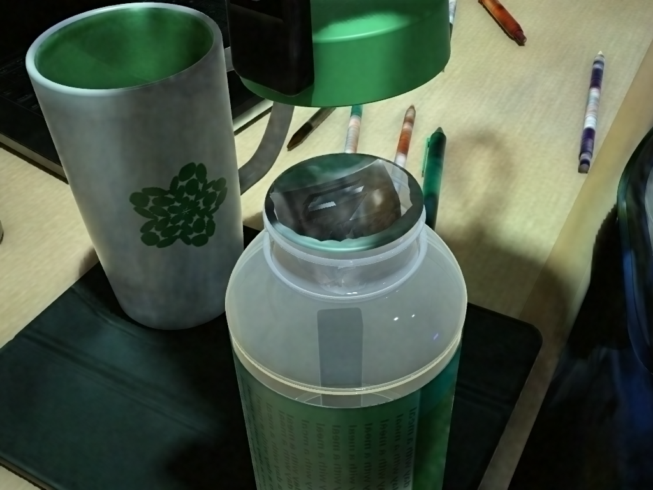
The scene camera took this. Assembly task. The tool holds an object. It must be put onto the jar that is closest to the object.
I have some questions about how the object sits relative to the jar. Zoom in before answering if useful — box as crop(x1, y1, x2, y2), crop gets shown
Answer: crop(160, 0, 550, 390)
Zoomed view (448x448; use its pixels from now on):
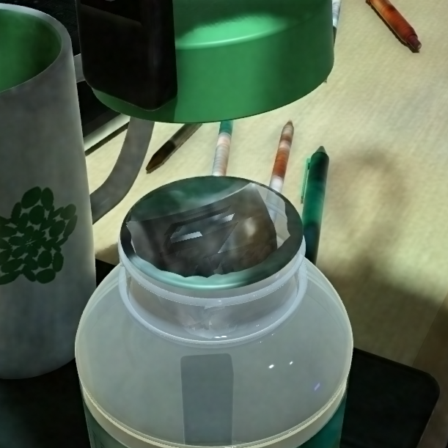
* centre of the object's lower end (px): (211, 66)
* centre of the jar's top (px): (211, 225)
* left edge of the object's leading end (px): (91, 78)
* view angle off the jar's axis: 52°
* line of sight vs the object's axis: 66°
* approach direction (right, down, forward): [0.04, 0.75, 0.66]
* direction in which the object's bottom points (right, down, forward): [0.10, 0.79, 0.61]
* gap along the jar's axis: 37.3 mm
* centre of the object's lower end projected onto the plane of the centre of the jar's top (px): (214, 190)
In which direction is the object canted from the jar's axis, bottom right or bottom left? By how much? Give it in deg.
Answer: right, 4°
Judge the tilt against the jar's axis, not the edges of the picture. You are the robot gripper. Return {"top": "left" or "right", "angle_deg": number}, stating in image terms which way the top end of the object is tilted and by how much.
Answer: {"top": "left", "angle_deg": 4}
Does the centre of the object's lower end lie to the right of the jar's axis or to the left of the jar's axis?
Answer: right
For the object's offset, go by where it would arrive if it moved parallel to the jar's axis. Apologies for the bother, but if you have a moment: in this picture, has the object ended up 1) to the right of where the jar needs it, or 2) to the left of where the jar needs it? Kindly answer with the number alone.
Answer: 1
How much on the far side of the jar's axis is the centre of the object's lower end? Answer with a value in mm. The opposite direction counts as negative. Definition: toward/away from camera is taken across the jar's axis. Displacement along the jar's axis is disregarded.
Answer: 16.2
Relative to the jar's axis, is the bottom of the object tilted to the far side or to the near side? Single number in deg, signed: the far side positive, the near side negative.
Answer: -4
